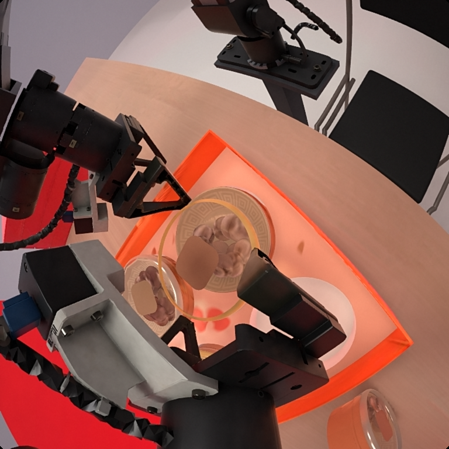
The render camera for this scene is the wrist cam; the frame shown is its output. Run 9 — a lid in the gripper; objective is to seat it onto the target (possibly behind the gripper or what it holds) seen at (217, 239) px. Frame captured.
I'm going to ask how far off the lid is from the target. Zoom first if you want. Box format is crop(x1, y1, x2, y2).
crop(100, 140, 350, 390)
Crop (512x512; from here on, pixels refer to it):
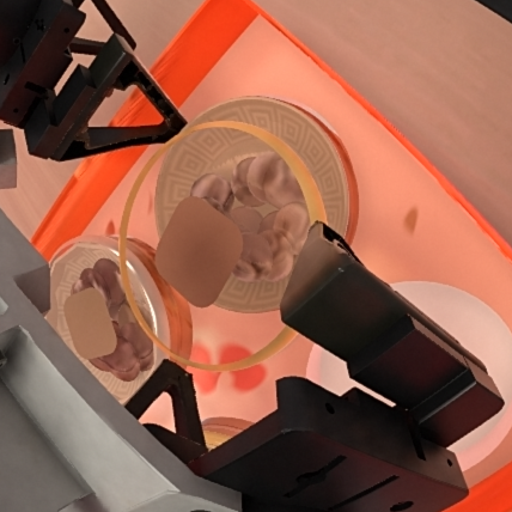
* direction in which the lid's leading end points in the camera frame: [0.52, 0.18, 0.84]
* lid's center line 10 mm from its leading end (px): [206, 245]
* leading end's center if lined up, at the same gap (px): [224, 203]
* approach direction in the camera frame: [0.44, 0.08, 0.89]
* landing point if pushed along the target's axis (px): [235, 243]
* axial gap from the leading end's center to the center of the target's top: 16 mm

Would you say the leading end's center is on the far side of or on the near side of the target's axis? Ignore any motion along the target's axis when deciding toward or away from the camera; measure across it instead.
far side

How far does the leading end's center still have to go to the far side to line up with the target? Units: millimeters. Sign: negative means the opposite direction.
-4

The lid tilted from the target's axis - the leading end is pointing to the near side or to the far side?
near side

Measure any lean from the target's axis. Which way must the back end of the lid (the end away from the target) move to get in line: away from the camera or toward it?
Toward it

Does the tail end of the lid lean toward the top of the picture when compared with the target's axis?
yes

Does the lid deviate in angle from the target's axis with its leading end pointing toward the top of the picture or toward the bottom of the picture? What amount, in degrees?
down, 6°
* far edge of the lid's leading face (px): [134, 247]
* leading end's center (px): [219, 246]
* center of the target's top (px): [240, 204]
